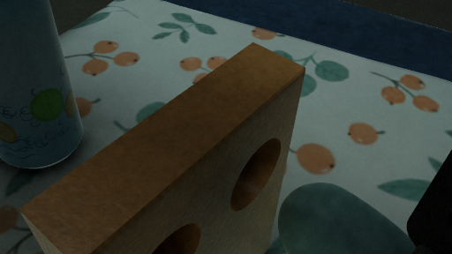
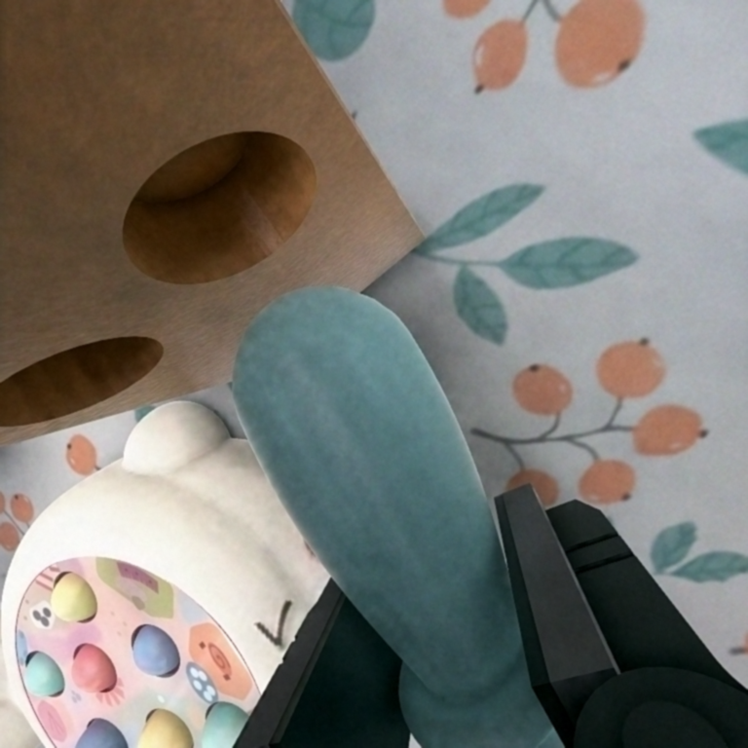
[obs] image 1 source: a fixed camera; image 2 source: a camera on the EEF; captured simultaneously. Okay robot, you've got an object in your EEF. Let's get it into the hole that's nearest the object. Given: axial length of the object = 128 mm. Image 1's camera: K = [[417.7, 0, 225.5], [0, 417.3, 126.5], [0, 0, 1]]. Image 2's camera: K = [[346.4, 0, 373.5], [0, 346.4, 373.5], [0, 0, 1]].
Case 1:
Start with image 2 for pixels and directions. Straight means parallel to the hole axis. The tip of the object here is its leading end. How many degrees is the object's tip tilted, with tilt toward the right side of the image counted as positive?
7°

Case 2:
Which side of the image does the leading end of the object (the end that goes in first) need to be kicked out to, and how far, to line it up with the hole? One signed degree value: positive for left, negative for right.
7°

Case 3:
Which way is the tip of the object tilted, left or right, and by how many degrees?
Right, 7 degrees

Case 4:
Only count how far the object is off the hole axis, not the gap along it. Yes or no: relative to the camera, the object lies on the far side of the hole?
Yes

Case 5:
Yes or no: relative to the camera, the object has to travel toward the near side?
Yes

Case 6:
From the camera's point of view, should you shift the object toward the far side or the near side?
The near side
